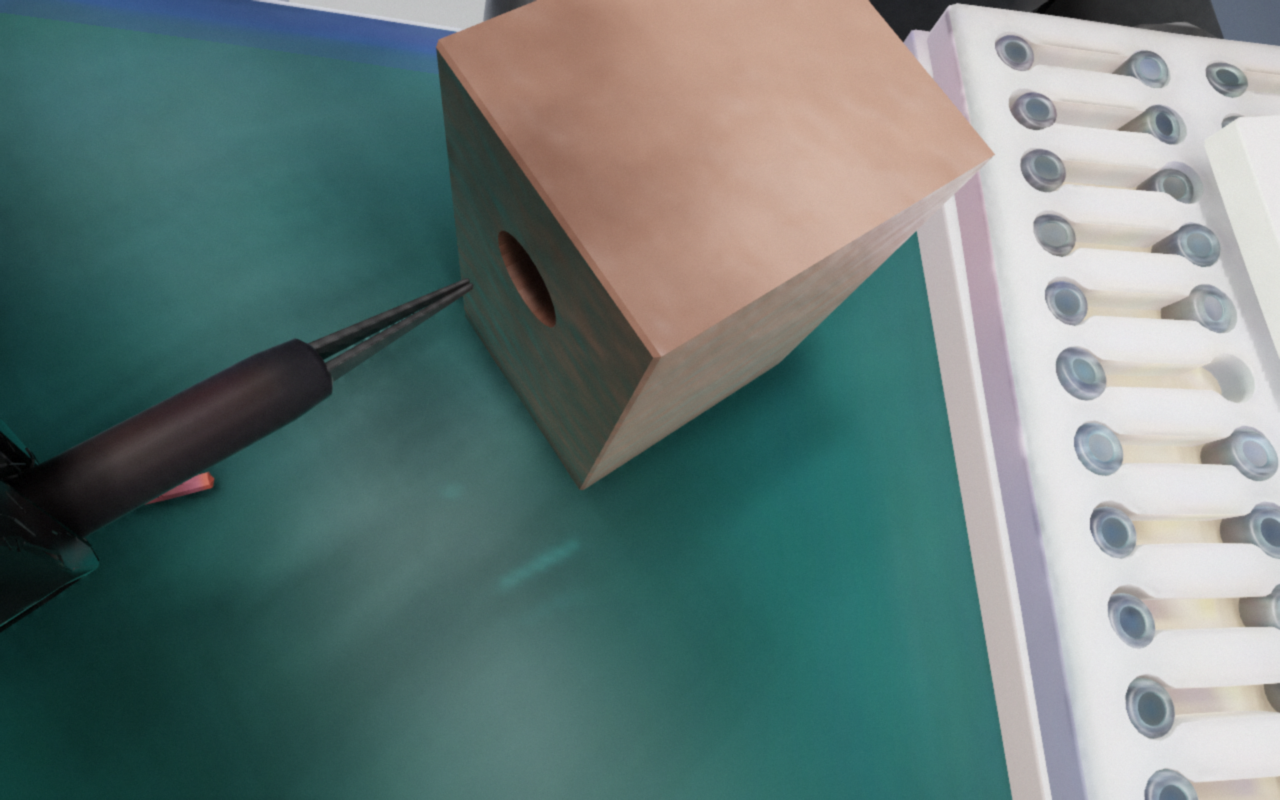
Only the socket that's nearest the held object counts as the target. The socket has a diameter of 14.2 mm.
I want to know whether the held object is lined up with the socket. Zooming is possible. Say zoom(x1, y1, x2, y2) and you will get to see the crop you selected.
zoom(280, 100, 650, 470)
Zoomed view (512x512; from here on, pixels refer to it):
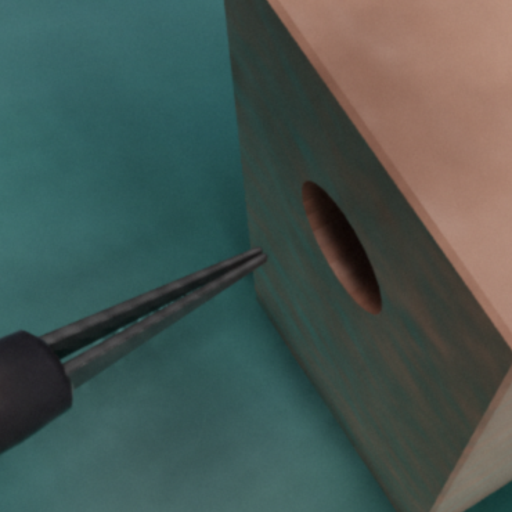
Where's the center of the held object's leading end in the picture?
(264, 253)
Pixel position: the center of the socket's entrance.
(341, 249)
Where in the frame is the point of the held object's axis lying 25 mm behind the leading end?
(25, 381)
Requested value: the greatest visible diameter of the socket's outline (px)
152 px
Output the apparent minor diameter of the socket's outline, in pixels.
38 px
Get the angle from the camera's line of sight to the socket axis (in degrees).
75°
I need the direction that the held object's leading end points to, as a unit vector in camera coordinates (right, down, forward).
[0.73, -0.51, 0.45]
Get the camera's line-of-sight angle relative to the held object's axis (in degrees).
69°
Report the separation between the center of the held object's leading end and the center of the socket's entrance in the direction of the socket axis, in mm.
5.8 mm
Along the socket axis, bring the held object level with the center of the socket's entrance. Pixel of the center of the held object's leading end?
(315, 226)
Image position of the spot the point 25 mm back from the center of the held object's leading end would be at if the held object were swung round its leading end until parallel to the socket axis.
(21, 378)
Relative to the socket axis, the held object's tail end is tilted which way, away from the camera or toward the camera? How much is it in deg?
Toward, 9°
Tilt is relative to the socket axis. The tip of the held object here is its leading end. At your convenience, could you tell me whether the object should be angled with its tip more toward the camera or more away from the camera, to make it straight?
Toward
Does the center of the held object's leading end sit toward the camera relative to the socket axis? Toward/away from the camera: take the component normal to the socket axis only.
No
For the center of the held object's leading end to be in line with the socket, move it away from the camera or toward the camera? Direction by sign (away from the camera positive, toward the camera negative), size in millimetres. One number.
-4.6
